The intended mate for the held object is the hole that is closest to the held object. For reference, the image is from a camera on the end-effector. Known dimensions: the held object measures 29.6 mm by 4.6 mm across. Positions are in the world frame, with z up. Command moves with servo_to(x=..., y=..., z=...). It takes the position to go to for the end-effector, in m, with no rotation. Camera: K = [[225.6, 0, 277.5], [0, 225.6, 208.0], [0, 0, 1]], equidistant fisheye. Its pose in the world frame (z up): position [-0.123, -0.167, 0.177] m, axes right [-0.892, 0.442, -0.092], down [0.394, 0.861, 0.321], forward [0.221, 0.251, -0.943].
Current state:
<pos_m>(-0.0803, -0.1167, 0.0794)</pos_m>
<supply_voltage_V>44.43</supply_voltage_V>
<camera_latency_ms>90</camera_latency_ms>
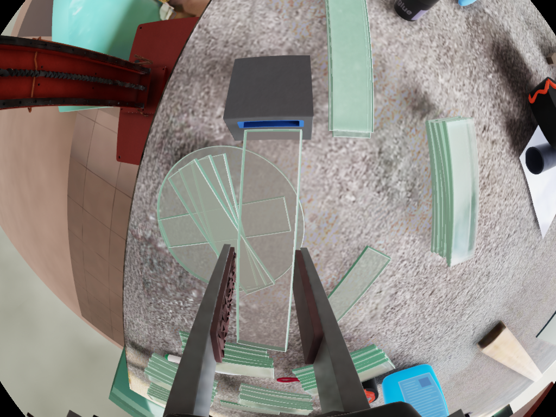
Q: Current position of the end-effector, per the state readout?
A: (-0.0803, -0.1167, 0.0794)
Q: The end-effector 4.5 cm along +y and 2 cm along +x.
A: servo_to(x=-0.0603, y=-0.0717, z=0.0794)
